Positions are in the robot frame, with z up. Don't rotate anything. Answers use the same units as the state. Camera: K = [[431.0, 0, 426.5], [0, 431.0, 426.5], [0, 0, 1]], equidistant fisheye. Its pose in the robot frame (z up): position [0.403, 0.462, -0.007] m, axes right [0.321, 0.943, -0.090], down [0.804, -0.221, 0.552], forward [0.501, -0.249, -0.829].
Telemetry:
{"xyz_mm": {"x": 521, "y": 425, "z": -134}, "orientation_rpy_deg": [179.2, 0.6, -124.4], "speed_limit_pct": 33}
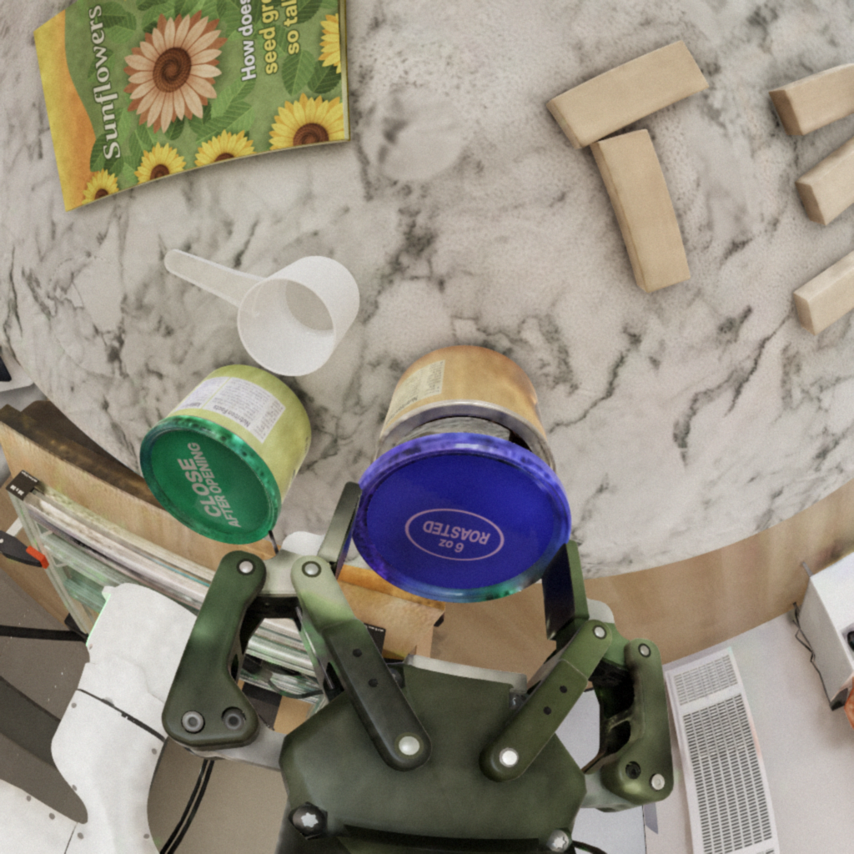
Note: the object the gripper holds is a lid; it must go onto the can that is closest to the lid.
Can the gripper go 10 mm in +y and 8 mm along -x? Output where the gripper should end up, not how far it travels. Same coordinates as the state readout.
{"x": 513, "y": 435, "z": -134}
